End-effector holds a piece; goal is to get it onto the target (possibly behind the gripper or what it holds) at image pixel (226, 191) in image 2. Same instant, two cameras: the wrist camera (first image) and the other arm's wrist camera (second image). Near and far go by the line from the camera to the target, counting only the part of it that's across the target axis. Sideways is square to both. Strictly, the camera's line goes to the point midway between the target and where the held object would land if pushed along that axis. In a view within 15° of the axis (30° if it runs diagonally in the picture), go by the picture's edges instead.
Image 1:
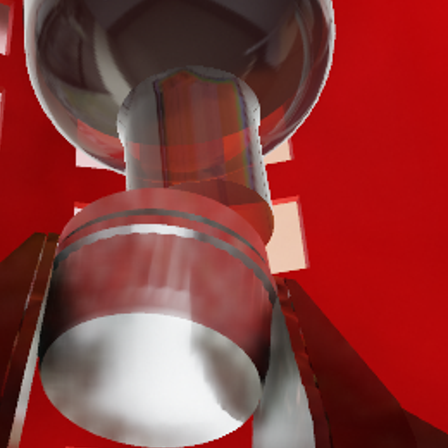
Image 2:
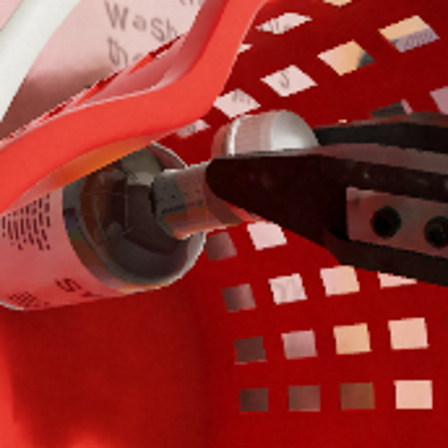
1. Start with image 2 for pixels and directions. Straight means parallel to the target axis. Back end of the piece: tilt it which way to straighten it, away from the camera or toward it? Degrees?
Toward the camera, 8°
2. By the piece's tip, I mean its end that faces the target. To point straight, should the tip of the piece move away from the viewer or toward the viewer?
away
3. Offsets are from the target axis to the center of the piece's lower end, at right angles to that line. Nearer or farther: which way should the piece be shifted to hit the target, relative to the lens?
Nearer
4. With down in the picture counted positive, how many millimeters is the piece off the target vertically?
-3.0 mm
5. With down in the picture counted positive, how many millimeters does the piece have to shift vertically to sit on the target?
3.0 mm
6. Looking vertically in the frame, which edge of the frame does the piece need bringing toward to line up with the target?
The bottom edge
